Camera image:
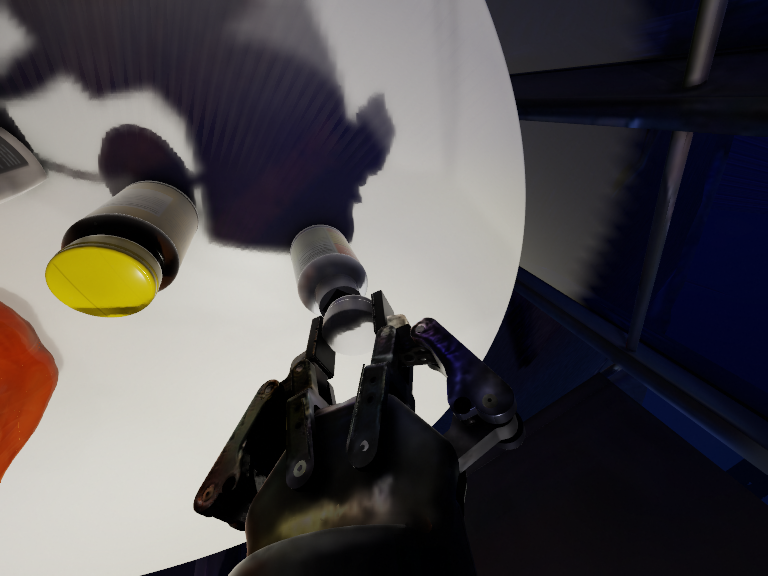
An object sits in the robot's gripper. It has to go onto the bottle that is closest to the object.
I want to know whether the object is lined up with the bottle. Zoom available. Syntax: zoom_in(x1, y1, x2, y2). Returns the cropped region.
zoom_in(270, 250, 380, 360)
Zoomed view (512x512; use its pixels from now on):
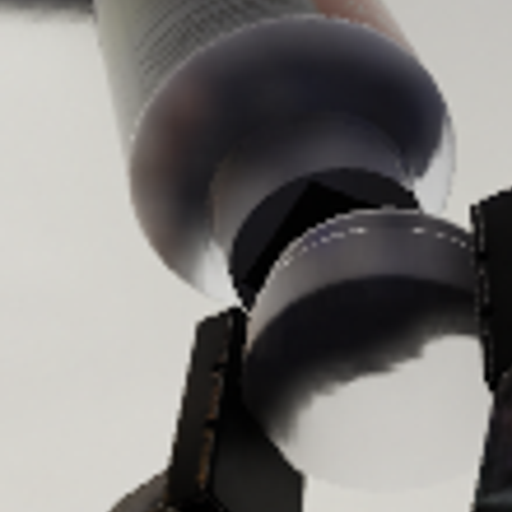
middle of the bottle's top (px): [331, 255]
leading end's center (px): [389, 311]
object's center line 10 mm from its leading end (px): [389, 357]
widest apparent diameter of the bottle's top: 207 px
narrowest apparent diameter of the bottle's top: 161 px
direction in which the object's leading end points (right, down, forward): [-0.08, -0.54, 0.83]
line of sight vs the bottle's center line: 38°
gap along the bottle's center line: 1.95 cm
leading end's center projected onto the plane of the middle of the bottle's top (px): [356, 236]
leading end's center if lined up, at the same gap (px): [362, 331]
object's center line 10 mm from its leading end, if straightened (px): [408, 355]
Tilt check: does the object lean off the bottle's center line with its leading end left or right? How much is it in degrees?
15° right
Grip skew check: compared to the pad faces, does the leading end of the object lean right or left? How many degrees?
0°
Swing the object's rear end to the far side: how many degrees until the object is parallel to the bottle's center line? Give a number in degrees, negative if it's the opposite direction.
+4
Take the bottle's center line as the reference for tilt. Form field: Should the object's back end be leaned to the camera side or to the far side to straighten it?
The back end should be leaned 4° to the far side.
